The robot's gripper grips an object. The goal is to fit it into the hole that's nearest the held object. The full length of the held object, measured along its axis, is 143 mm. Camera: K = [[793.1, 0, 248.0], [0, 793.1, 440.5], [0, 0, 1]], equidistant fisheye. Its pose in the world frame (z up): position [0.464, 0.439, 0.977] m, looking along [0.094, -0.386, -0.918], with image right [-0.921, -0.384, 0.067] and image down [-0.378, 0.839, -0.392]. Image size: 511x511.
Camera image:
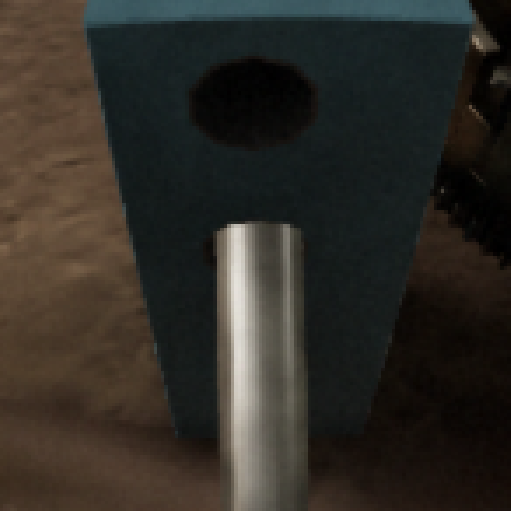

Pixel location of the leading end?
[258, 234]

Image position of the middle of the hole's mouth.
[253, 105]

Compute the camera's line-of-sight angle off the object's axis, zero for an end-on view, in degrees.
74

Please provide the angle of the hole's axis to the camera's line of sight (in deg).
43

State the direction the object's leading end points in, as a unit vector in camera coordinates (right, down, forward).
[-0.02, -1.00, 0.01]

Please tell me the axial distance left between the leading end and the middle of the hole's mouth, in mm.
19.8

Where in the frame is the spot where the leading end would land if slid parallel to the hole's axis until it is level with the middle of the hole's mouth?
[254, 103]

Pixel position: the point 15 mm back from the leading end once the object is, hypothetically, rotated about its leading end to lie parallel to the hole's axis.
[262, 363]

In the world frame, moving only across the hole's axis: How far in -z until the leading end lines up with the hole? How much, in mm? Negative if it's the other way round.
0.4

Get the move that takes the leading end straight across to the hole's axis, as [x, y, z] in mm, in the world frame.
[0.1, 0.0, -0.4]

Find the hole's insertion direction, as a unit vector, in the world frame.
[0.40, -0.92, 0.00]

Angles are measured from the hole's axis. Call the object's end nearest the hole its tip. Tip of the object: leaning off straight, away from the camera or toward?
Toward

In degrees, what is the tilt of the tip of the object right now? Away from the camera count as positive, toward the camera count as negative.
-22°

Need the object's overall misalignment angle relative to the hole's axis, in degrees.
22
